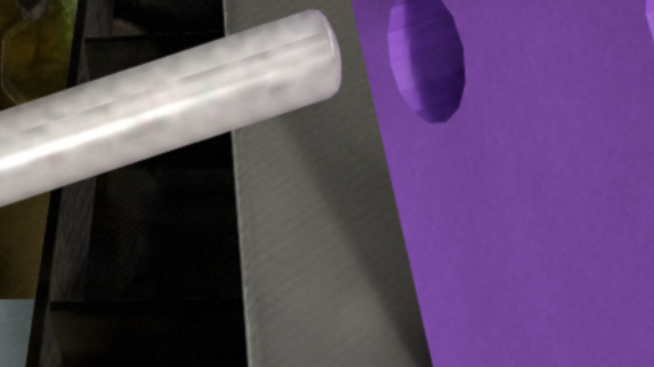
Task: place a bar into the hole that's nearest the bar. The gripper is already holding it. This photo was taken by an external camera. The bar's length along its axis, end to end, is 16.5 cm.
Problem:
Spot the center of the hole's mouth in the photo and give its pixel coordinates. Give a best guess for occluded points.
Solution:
[424, 57]

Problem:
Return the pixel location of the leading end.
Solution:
[329, 50]

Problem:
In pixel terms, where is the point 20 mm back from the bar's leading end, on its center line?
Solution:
[147, 108]

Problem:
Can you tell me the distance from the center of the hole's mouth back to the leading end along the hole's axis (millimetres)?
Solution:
12.3 mm

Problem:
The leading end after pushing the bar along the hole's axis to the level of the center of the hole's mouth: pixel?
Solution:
[432, 15]

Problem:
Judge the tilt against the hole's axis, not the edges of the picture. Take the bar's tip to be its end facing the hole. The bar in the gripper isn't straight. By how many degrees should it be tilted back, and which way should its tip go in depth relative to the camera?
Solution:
8.5°, tip away from the camera

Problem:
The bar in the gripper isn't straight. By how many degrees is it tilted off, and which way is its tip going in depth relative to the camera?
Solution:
8.5°, tip toward the camera

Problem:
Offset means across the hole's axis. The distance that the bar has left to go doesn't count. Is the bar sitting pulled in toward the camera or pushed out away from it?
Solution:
Pulled in toward the camera, 3.4 mm.

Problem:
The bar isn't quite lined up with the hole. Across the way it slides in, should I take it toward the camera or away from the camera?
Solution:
away

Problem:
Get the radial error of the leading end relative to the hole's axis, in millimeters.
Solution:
5.1 mm
